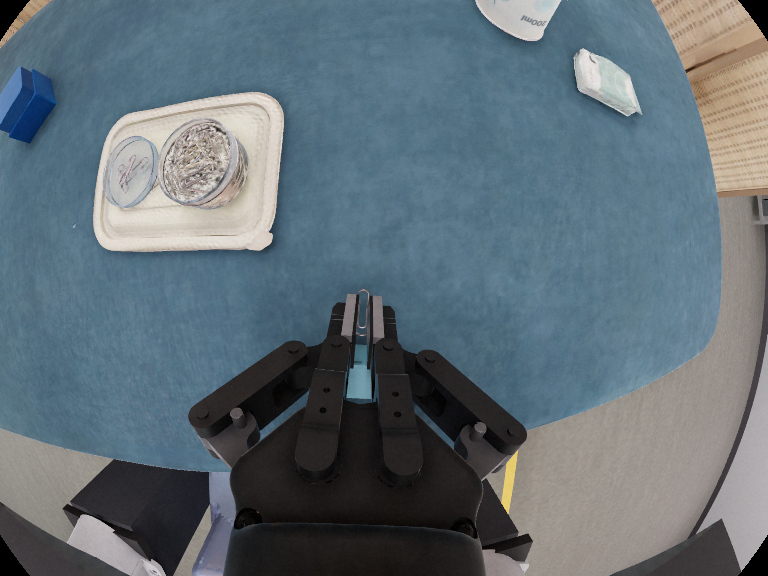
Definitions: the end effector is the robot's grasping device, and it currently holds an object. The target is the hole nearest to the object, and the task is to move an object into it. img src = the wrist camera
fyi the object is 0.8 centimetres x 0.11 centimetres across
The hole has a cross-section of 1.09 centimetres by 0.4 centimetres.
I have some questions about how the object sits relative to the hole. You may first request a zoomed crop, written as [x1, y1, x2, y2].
[300, 280, 410, 390]
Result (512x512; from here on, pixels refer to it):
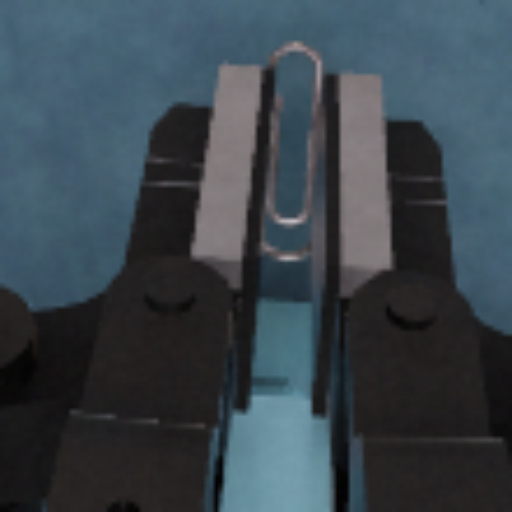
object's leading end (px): (285, 260)
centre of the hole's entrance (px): (278, 383)
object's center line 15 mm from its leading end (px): (293, 147)
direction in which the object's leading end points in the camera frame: [-0.08, 0.98, 0.20]
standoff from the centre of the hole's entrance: 18.0 mm
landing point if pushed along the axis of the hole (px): (277, 394)
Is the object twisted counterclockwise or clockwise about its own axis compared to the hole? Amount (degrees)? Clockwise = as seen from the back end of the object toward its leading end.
Can't tell exactly from this view: somewhere between 8° clockwise and 27° counterclockwise. A closer look or another angle would help.
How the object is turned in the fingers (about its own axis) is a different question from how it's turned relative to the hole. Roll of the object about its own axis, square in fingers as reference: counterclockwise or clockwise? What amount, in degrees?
Can't tell exactly from this view: somewhere between 19° clockwise and 16° counterclockwise. A closer look or another angle would help.
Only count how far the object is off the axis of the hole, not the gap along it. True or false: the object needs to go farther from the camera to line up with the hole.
True
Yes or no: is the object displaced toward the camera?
Yes
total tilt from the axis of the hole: 6°
